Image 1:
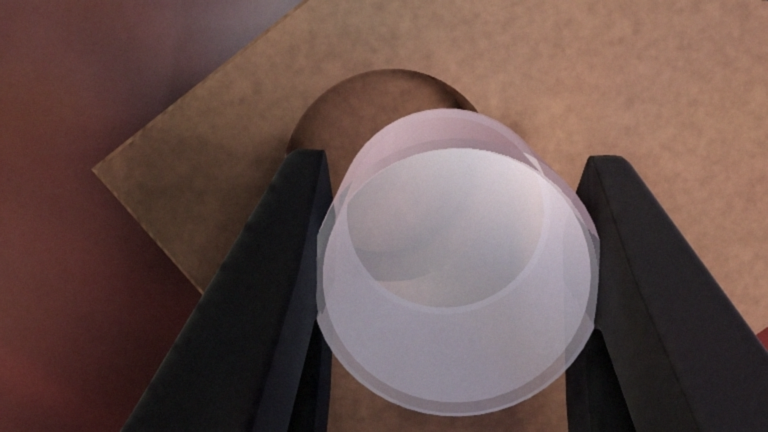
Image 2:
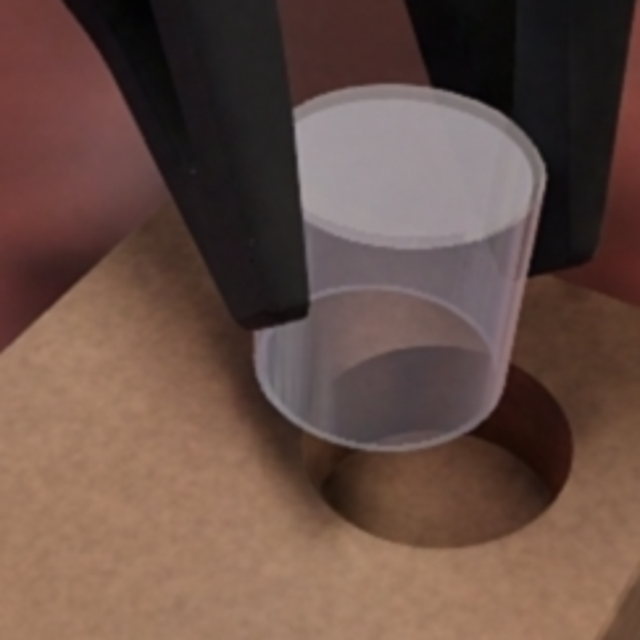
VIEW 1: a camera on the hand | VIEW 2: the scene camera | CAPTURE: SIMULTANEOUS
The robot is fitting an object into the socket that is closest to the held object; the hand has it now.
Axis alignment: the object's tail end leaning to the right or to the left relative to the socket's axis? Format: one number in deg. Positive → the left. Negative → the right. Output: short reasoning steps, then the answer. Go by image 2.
Leading end at (379, 362)
20 mm back along its center line: (396, 199)
If it were straight, that would be at (375, 207)
The difference has a component of 20.8 px to the right
At about 11.21 px/mm, that's 20.8 / 11.21 = 1.9 mm
Its tail end leans asin(1.9 / 20) = 5° that way, so its leading end points to the left
=> -5
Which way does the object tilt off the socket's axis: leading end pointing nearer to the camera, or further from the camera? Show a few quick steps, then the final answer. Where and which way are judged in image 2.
If it were straight, the object would be seen about 44° from end-on
It's seen about 48° from end-on
Its tail end leans 48 - 44 = 4° further from the camera, so its leading end points nearer to the camera
=> nearer
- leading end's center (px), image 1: (444, 215)
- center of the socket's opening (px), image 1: (391, 178)
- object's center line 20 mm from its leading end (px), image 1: (453, 268)
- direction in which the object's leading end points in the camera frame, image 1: [0.04, -0.24, 0.97]
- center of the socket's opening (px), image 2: (435, 440)
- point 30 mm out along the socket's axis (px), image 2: (441, 223)
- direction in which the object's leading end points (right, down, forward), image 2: [0.00, 0.73, 0.69]
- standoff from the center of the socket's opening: 12.0 mm
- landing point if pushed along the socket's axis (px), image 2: (380, 439)
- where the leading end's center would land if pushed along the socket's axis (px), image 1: (431, 195)
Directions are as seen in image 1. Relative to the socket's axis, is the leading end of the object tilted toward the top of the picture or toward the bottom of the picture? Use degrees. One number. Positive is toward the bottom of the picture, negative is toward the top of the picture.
-1
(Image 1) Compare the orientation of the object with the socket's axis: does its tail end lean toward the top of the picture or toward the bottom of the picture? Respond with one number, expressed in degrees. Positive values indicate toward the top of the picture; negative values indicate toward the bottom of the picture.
-1
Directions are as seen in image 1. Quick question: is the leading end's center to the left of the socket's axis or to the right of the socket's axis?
right
